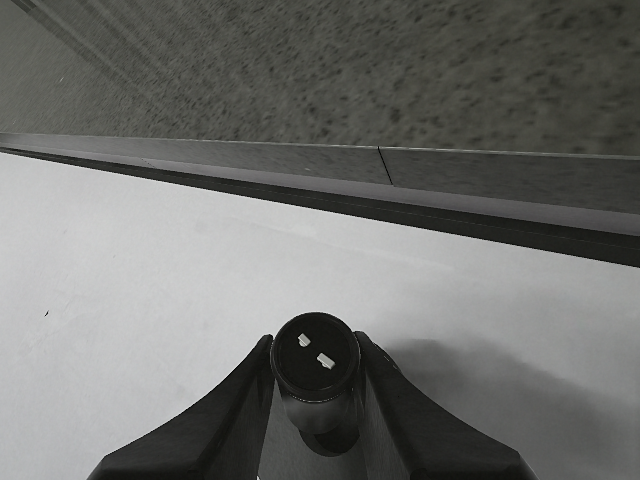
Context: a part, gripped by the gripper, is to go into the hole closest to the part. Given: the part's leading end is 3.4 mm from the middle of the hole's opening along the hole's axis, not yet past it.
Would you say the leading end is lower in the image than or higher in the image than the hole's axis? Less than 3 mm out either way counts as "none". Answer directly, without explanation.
Higher
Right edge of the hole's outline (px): (363, 413)
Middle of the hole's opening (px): (329, 414)
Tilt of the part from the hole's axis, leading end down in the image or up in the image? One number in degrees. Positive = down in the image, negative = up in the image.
11.3
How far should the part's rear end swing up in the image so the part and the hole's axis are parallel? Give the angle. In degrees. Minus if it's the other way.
-11.3
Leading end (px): (316, 396)
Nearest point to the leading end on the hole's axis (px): (328, 413)
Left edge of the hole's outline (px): (296, 414)
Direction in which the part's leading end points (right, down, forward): [0.00, 0.72, 0.69]
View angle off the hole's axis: 9.8°
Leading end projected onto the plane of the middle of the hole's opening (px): (317, 397)
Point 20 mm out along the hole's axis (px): (320, 410)
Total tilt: 15.7°
